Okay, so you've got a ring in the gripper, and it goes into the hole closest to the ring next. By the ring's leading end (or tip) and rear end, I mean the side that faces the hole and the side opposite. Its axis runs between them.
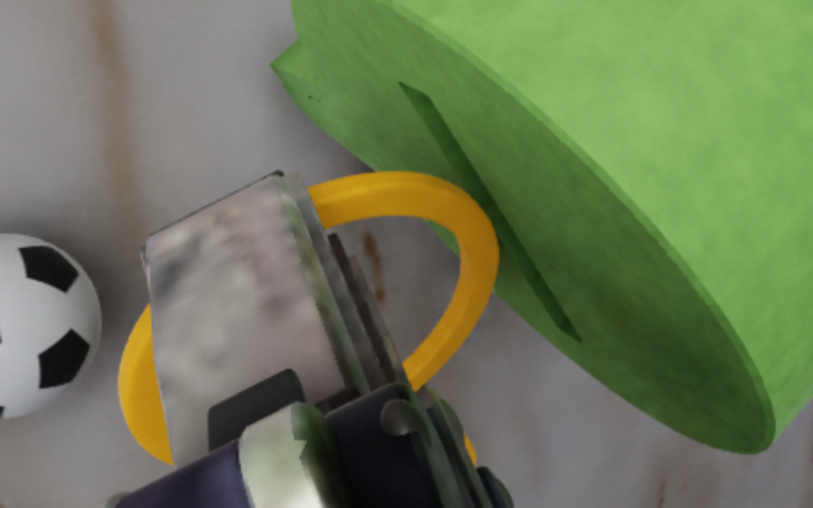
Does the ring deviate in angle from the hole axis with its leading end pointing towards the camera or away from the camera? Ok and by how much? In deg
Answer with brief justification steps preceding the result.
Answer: If it were straight, the ring would be seen about 77° from end-on
It's seen about 81° from end-on
Its rear end leans 81 - 77 = 4° away from the camera, so its leading end points towards the camera
Answer: 4 degrees towards
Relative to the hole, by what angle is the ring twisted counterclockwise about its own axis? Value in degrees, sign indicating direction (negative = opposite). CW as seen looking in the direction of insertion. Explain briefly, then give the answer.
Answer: Across its leading end, its midline runs from (483, 215) to (496, 231)
Matched to the hole, that would run from (484, 217) to (495, 229)
So it's rolled about 15° clockwise
Answer: -15
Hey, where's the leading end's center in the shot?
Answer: (489, 223)
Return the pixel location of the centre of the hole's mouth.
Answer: (503, 231)
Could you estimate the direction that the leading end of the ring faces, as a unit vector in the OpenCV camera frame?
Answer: [0.83, -0.56, 0.10]
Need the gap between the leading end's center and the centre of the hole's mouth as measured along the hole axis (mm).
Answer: 0.6
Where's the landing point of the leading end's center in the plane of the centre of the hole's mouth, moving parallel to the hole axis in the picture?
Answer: (492, 220)
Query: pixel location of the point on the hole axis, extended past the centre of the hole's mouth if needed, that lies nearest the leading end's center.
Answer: (501, 233)
